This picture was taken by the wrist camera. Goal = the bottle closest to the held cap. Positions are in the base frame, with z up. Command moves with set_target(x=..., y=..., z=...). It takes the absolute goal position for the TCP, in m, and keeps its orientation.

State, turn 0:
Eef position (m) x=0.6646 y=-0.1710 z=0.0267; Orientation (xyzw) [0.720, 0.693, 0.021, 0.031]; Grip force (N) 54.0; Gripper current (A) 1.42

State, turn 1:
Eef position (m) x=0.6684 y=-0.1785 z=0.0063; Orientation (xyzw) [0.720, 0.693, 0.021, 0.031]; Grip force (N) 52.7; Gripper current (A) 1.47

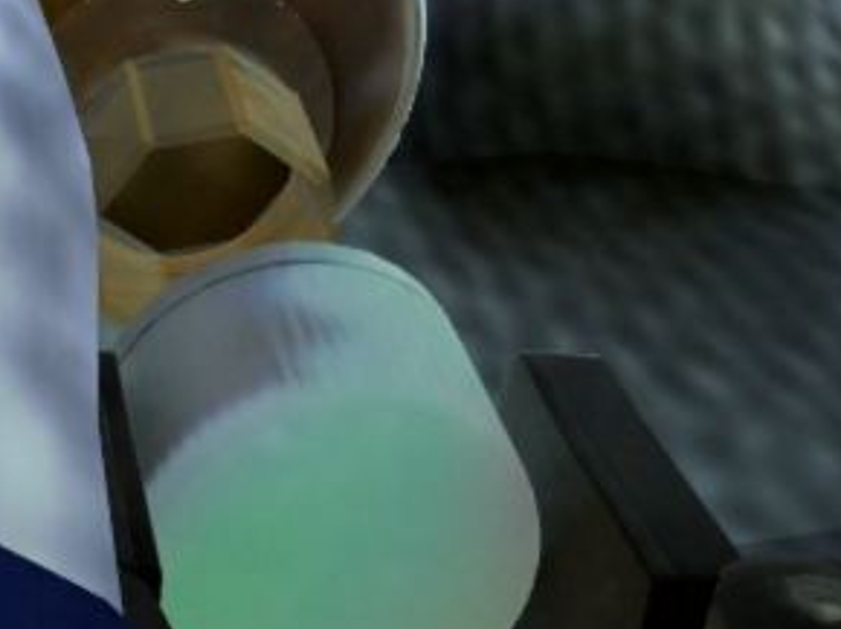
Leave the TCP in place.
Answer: set_target(x=0.6684, y=-0.1785, z=0.0063)
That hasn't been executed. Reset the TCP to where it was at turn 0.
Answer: set_target(x=0.6646, y=-0.1710, z=0.0267)
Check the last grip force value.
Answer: 52.7 N
